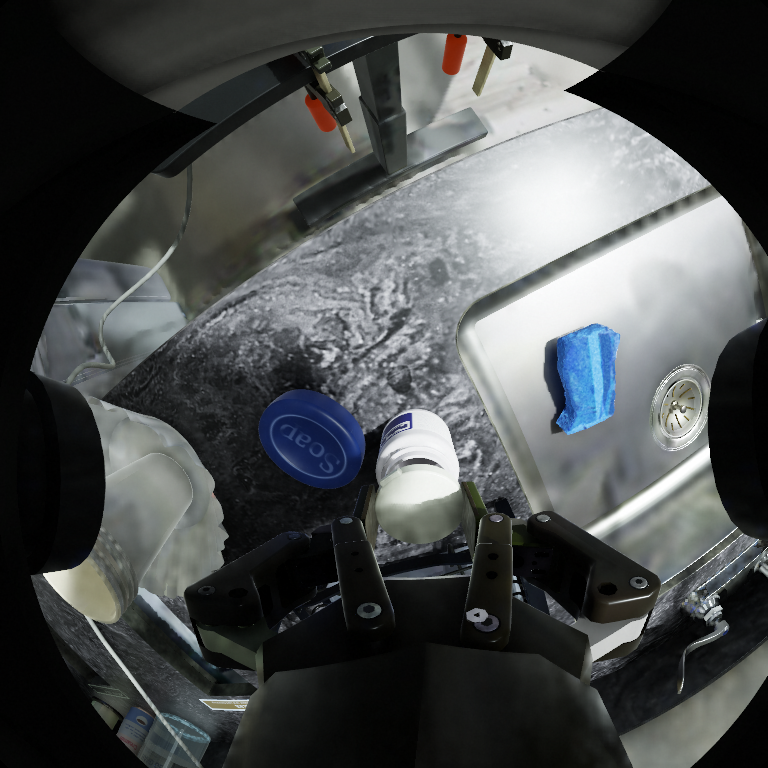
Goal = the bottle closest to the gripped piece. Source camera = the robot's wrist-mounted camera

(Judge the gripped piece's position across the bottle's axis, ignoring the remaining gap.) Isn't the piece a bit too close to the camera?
Yes
